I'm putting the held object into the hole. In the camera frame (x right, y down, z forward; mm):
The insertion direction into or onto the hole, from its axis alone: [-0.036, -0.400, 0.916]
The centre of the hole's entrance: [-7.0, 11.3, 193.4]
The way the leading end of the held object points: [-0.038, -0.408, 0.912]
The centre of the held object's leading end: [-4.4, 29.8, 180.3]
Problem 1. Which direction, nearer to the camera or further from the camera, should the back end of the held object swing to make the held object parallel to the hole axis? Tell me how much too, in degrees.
nearer, 1°
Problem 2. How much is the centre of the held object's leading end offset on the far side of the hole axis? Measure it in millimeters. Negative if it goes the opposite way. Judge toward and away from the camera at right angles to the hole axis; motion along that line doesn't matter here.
+11.7
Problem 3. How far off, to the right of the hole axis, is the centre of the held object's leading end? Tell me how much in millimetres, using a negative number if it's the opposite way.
+1.9
